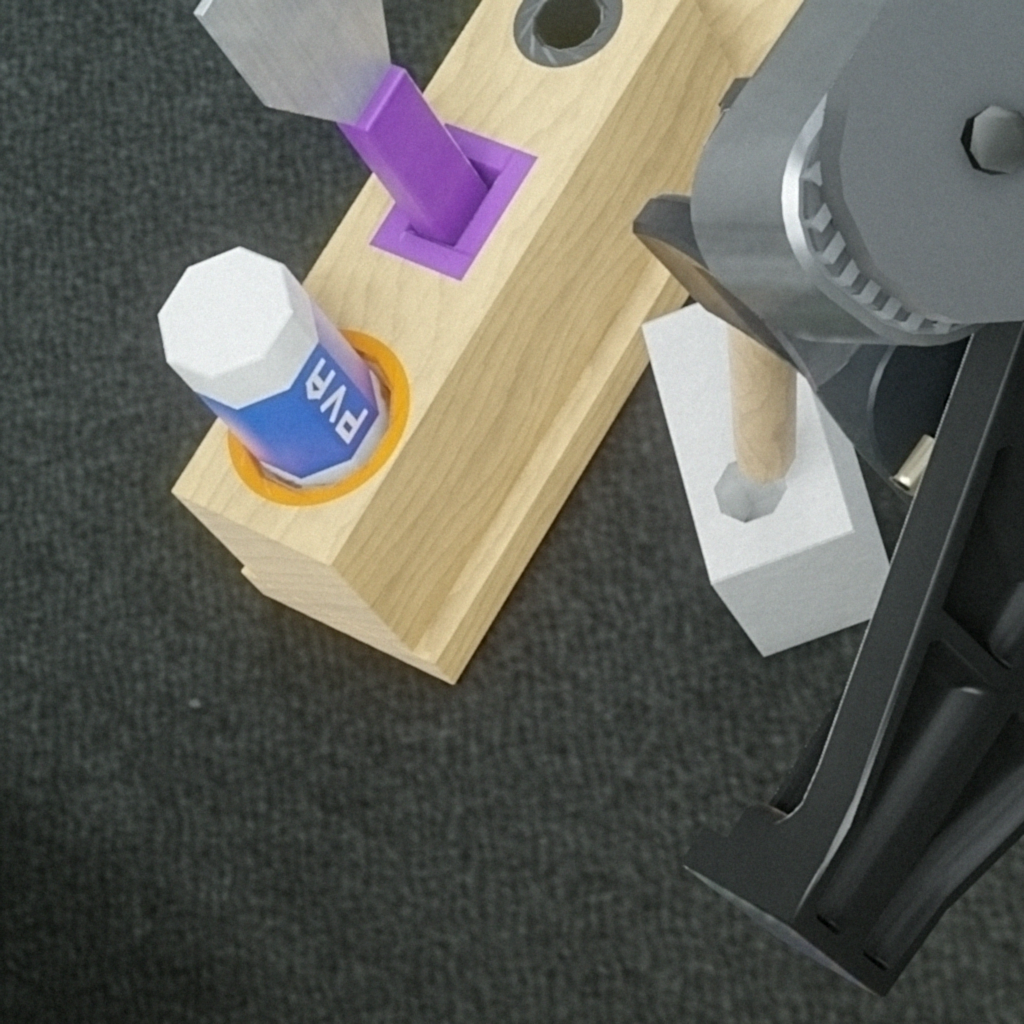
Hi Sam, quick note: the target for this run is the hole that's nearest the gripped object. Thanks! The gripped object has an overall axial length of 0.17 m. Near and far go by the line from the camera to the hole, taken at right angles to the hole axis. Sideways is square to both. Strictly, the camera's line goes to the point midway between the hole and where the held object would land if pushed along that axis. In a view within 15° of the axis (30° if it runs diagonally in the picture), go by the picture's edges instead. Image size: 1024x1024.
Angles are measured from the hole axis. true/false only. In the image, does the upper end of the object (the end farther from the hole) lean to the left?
false

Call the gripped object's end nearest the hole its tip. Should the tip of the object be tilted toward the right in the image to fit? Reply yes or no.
yes

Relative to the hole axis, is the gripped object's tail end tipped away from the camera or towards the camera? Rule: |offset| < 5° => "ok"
towards

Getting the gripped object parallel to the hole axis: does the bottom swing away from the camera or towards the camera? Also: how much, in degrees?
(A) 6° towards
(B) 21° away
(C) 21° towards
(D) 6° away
C

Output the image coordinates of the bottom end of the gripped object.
[764, 454]

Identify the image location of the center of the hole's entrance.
[750, 488]

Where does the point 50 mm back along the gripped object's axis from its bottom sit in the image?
[763, 384]

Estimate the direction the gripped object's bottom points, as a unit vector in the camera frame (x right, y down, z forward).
[0.08, 0.21, 0.98]

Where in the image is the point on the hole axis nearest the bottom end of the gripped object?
[737, 468]

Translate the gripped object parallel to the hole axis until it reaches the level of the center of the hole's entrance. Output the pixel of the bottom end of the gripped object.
[777, 474]
